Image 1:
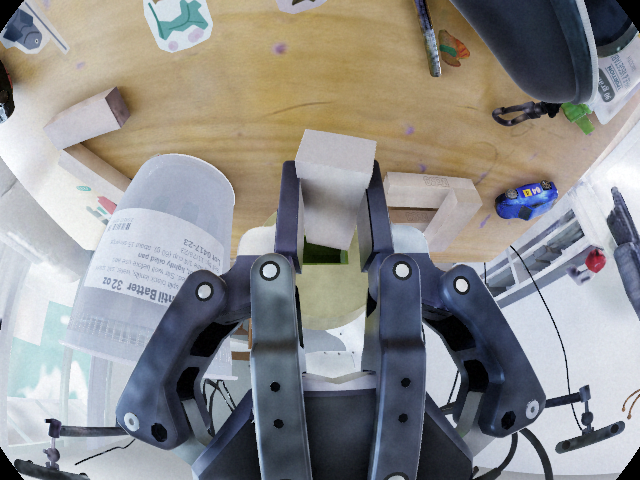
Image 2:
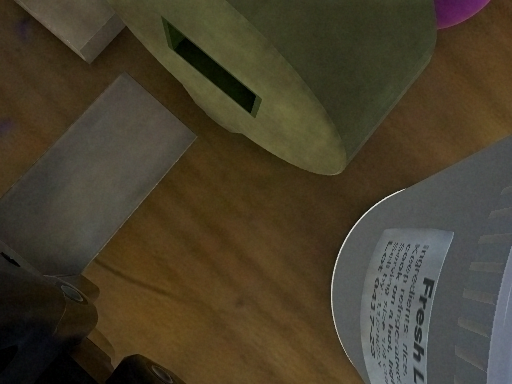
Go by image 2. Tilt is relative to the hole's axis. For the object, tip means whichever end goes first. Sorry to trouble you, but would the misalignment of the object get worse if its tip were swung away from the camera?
Yes

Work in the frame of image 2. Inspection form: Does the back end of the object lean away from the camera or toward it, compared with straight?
The back end leans 11° toward the camera.

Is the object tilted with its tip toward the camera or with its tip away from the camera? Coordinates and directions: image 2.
It's tilted 11° with its tip away from the camera.

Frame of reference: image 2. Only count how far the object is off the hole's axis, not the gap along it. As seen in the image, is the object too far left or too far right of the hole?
Too far left

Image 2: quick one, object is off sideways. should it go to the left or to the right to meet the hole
to the right
